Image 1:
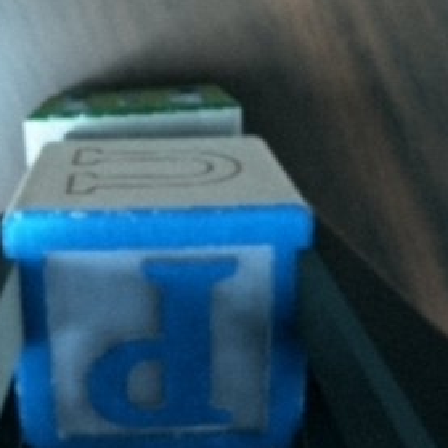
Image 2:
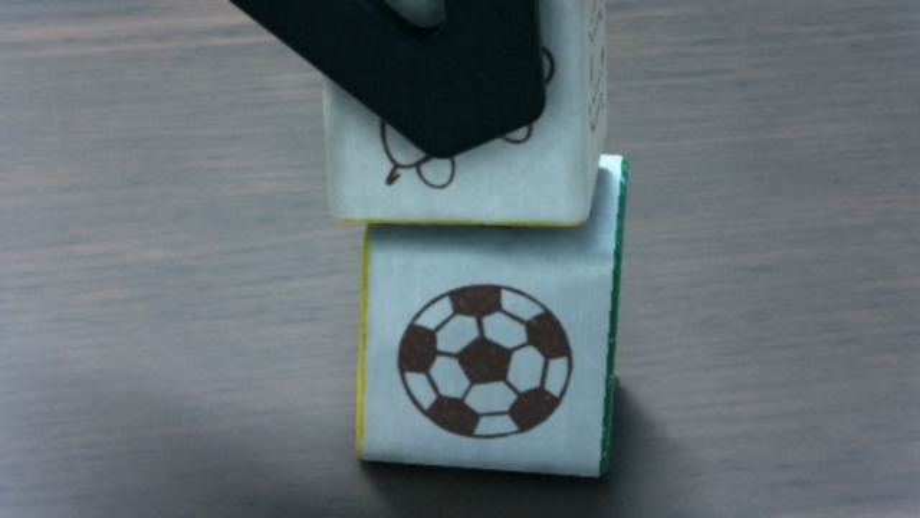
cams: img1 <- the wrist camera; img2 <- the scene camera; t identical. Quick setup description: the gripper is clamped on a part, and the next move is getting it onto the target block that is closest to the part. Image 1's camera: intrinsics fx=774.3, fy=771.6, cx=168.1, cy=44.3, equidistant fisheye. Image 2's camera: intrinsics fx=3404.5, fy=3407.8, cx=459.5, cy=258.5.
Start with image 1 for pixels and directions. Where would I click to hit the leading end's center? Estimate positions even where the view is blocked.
(153, 243)
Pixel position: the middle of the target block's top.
(139, 216)
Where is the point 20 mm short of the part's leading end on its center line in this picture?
(157, 306)
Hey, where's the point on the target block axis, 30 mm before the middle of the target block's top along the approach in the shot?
(141, 288)
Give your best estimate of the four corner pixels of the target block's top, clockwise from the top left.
(22, 115), (240, 100), (250, 307), (43, 322)
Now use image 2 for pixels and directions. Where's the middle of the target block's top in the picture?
(500, 192)
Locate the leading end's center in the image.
(472, 175)
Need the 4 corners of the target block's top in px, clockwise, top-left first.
(385, 135), (630, 151), (622, 254), (361, 236)
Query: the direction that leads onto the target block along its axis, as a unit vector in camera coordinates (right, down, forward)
[-0.04, 0.90, 0.43]
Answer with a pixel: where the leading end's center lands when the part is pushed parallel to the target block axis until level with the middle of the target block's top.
(471, 197)
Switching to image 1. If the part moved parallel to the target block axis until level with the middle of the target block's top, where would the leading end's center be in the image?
(153, 238)
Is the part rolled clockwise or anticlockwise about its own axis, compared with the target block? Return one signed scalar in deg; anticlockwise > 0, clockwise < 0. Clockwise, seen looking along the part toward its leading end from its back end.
-3
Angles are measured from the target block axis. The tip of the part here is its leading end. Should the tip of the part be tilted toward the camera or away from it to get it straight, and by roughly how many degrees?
Away from the camera, 4°
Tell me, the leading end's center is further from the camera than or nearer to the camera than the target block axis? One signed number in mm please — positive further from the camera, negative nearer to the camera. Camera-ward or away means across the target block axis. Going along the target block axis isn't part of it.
3.4
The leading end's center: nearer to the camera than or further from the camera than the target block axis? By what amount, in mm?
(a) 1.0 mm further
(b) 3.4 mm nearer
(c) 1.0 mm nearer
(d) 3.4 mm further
d
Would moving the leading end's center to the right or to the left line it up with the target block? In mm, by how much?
1.8 mm left
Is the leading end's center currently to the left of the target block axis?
No
